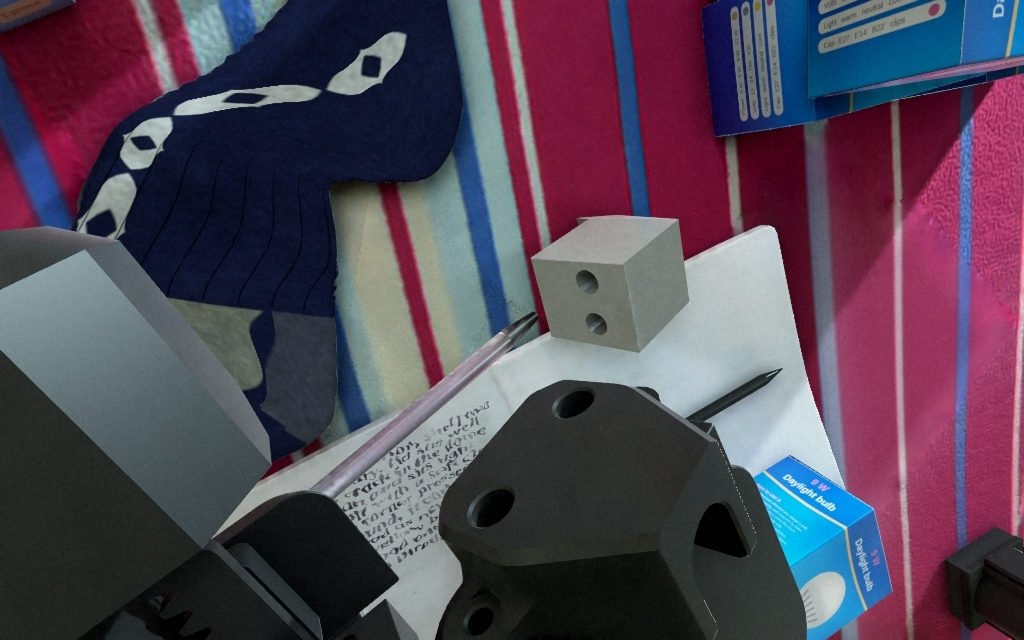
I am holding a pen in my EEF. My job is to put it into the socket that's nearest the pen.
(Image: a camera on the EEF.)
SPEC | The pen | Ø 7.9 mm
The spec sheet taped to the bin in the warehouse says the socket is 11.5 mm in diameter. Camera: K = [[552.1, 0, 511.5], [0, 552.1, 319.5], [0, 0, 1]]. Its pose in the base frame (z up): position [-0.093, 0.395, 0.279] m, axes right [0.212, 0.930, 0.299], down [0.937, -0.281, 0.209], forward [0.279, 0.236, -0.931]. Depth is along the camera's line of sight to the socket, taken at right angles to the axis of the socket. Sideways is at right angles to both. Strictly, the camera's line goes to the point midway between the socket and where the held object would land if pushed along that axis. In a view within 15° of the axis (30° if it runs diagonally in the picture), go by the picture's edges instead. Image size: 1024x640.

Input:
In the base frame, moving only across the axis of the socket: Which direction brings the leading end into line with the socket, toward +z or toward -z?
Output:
-z

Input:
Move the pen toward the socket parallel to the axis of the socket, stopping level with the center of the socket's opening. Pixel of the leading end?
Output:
[590, 272]

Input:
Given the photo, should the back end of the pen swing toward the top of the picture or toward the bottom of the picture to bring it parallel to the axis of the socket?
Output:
Up

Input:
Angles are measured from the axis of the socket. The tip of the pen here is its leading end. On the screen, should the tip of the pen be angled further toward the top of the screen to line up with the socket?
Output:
No

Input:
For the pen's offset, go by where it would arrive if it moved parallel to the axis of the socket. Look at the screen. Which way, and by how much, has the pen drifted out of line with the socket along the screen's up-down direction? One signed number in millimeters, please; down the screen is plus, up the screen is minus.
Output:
-2.4 mm

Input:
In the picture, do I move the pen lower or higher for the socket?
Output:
Move it lower in the picture.

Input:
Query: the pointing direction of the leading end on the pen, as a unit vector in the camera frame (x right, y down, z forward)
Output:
[0.70, -0.57, 0.42]

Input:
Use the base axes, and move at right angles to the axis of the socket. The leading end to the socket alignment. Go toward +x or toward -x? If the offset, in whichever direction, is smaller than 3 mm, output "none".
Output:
+x

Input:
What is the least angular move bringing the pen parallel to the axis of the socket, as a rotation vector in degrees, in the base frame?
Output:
[-9, -5, -6]

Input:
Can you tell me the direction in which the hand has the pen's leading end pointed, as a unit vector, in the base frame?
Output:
[-0.27, 0.91, -0.31]

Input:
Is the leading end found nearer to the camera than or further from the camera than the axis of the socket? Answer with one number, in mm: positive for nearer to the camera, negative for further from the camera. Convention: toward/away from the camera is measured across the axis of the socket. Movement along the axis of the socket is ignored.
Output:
4.9

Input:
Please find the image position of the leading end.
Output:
[536, 314]

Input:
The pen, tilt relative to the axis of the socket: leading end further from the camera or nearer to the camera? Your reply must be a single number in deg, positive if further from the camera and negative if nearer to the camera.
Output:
-11

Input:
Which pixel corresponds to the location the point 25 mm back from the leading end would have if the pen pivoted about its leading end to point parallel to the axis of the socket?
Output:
[494, 347]

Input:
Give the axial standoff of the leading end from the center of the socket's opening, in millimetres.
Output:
36.7 mm

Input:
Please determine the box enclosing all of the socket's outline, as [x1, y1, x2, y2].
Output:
[576, 270, 598, 294]

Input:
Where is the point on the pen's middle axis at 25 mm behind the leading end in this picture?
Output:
[490, 352]

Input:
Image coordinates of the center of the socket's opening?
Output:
[587, 282]
